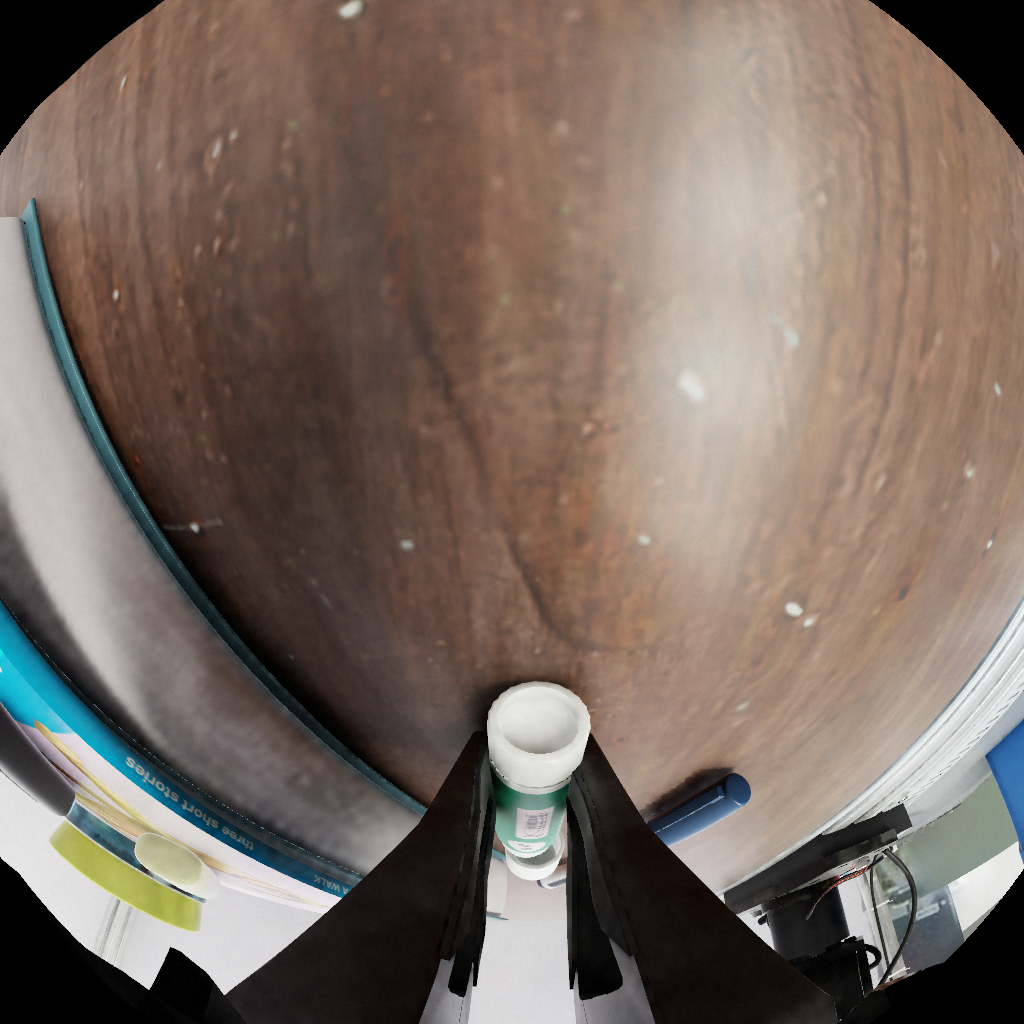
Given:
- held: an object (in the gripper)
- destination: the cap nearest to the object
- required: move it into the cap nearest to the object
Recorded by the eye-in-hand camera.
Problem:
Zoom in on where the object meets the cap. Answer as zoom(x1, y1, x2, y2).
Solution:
zoom(450, 760, 600, 910)
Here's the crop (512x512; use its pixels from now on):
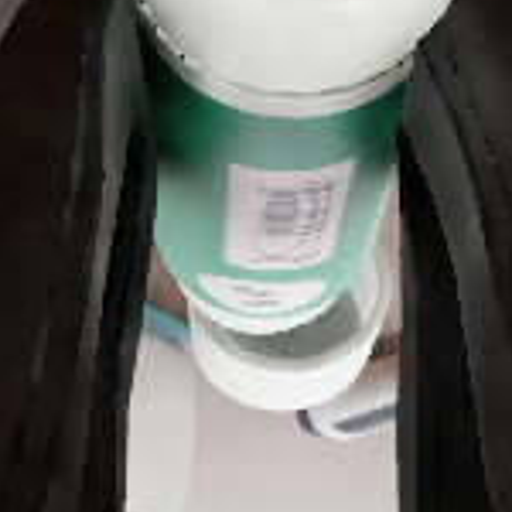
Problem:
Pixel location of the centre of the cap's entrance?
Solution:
[290, 281]
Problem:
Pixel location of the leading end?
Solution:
[260, 265]
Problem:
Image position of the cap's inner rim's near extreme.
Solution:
[280, 359]
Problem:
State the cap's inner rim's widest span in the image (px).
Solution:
177
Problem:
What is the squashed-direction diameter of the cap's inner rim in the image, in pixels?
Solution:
150
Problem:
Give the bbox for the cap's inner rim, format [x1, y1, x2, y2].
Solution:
[202, 207, 376, 358]
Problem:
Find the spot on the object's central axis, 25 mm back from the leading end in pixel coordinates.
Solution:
[270, 179]
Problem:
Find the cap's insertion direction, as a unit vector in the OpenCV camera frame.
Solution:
[0.00, 0.87, 0.49]
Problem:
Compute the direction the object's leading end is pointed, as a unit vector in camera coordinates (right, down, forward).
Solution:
[-0.01, 0.87, 0.49]
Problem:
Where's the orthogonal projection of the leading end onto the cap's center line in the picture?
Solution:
[292, 269]
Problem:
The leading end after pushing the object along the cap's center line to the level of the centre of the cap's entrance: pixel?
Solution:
[259, 277]
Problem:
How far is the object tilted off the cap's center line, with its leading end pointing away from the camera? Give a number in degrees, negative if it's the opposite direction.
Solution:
0
